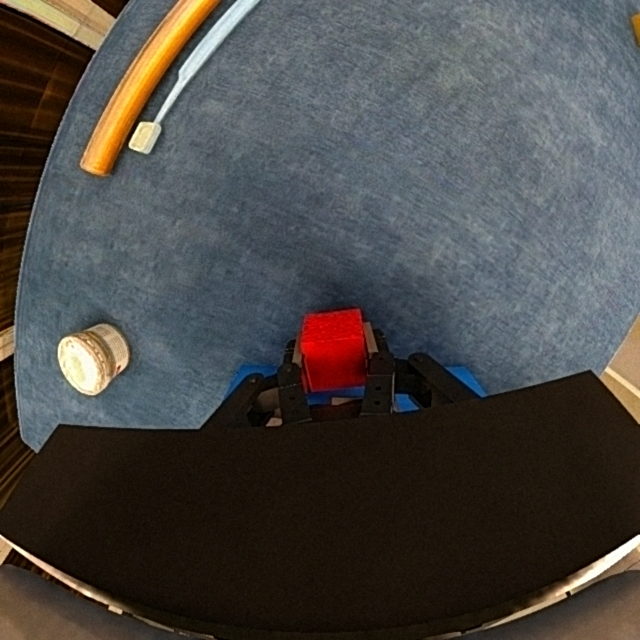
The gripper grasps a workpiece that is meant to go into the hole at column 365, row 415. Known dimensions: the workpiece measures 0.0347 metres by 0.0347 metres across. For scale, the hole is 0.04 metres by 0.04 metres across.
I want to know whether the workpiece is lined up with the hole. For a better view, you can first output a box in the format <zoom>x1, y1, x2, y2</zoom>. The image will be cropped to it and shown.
<zoom>210, 310, 430, 530</zoom>
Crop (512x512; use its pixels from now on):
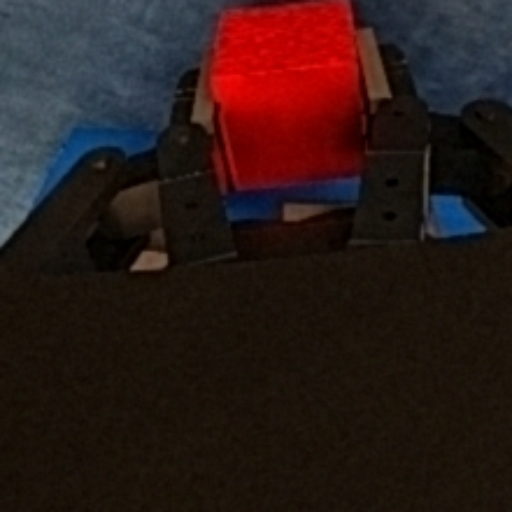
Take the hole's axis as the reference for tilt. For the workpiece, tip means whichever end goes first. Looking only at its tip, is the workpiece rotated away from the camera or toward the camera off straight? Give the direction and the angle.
Away from the camera, 9°
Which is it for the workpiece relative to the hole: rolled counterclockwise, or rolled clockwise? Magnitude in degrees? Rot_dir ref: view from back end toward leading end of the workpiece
1° clockwise
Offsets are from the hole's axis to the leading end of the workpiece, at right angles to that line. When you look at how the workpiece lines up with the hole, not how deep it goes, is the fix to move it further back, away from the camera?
No
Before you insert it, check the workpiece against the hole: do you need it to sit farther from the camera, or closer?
Closer
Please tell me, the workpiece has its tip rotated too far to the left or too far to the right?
Too far to the right.
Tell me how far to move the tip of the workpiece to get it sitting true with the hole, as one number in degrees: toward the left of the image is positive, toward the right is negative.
8°
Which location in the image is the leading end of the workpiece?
(301, 144)
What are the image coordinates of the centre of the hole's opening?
(361, 246)
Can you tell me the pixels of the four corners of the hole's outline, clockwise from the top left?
(284, 203), (424, 203), (451, 294), (284, 296)
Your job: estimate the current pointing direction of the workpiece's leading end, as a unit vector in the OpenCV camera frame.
[0.16, 0.88, 0.45]
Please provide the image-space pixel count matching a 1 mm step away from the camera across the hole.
2.3
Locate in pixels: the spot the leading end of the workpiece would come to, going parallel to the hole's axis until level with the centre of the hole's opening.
(299, 194)
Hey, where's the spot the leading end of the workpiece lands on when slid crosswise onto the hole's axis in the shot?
(367, 192)
